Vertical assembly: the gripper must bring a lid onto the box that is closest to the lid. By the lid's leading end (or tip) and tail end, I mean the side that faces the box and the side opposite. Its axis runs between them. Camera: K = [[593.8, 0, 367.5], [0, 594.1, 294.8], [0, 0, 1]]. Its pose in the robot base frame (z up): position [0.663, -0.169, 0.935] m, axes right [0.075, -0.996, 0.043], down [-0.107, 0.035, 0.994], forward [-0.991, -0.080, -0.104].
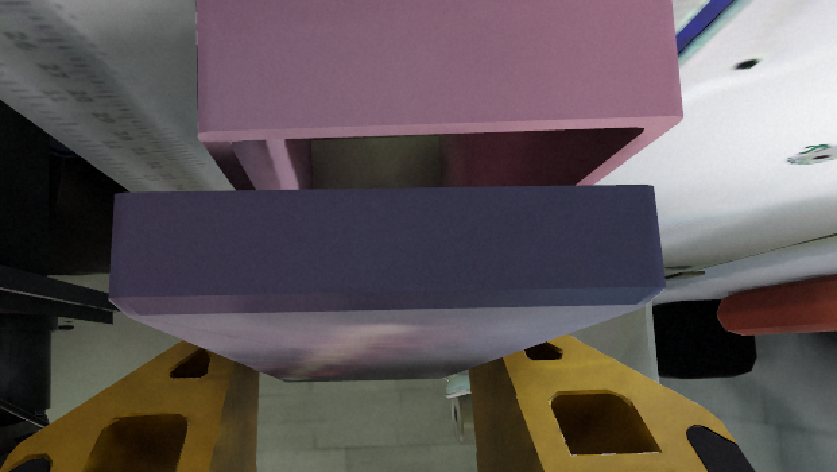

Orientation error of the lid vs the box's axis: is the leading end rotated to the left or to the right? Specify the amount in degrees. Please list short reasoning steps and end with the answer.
Leading end at (368, 309)
10 mm back along its center line: (370, 378)
If it were straight, that would be at (371, 378)
The difference has a component of 1.0 px to the left
At about 6.92 px/mm, that's 1.0 / 6.92 = 0.1 mm
Its tail end leans asin(0.1 / 10) = 1° that way, so its leading end points to the right
So: right, 1°

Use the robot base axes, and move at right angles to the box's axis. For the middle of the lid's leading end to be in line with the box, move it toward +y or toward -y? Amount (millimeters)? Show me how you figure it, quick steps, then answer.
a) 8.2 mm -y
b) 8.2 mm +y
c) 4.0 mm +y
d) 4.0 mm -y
Move to the right ≈ 4.3 mm, along [0.11, -0.99, 0.00]
Move further from the camera ≈ -2.0 mm, along [-0.99, -0.11, 0.00]
y: 4.3 × -0.99 + -2.0 × -0.11 = -4.0 mm
So: d

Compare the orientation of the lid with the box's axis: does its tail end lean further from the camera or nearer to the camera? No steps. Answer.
nearer

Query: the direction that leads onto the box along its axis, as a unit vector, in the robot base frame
[0.00, 0.00, -1.00]

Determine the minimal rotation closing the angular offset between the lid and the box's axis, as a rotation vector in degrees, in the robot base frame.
[1, -5, 0]

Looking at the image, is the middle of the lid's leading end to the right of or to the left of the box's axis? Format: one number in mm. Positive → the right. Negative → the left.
-4.3

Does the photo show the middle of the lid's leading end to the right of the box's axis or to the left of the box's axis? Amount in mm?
left, 4.3 mm

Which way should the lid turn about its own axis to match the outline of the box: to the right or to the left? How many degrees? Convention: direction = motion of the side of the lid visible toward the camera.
0°

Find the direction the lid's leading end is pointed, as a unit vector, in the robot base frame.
[-0.08, -0.02, -1.00]

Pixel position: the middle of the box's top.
(395, 250)

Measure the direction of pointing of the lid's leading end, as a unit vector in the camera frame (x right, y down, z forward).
[-0.03, -0.98, 0.19]

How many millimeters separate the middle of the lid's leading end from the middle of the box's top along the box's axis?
8.2 mm

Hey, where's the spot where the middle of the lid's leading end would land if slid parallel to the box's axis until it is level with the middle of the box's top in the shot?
(366, 254)
